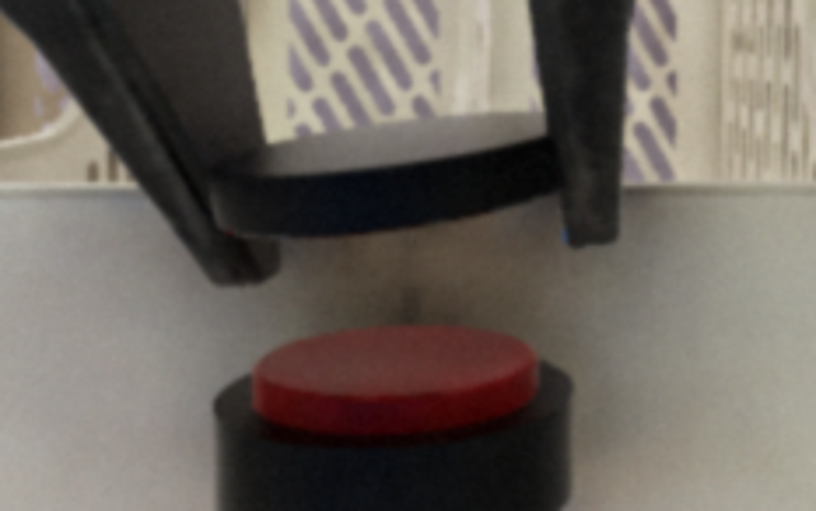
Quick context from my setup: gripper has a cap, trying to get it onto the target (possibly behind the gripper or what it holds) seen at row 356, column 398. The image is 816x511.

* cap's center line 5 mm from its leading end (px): (397,152)
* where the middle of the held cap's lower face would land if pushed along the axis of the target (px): (403,349)
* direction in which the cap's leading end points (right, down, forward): [0.11, 0.99, 0.12]
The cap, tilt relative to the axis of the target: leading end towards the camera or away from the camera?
away
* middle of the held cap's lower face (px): (403,196)
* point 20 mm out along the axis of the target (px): (397,177)
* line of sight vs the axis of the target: 75°
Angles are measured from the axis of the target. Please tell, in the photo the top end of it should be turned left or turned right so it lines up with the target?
right
